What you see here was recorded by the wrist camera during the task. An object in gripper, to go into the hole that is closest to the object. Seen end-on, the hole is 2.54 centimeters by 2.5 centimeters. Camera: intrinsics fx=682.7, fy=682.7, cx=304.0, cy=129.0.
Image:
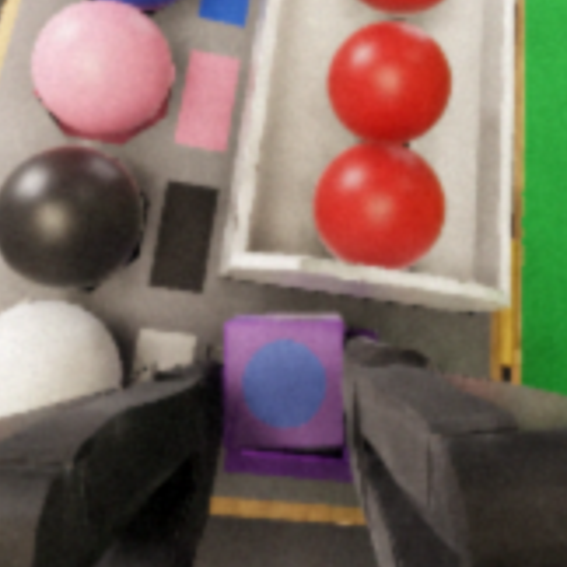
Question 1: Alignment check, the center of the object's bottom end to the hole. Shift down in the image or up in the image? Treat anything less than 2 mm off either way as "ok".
down
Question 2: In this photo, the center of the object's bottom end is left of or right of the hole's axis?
left
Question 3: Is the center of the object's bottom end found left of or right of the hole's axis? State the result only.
left
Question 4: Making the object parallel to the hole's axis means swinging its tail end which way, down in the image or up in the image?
up
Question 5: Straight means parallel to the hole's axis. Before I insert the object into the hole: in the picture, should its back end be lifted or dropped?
Lifted
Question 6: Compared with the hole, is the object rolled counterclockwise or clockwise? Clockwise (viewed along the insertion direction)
counterclockwise
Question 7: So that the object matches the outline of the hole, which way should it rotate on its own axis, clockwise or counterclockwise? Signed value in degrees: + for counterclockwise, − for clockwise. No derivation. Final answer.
-9
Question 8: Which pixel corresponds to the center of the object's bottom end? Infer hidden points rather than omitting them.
(288, 368)
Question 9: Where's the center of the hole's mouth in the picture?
(305, 397)
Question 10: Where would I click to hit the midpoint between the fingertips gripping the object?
(285, 356)
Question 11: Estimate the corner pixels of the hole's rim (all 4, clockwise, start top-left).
(258, 331), (365, 347), (353, 466), (239, 453)
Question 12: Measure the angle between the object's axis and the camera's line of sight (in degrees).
7
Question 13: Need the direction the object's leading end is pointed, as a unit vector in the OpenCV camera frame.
[0.01, 0.22, 0.98]
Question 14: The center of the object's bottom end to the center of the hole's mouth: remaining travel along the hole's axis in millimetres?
Hard to tell at this size: about 0 to 11 mm. A closer look would help.
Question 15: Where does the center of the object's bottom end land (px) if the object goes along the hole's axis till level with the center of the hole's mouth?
(280, 366)
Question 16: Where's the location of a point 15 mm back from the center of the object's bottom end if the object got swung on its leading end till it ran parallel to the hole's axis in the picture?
(307, 371)
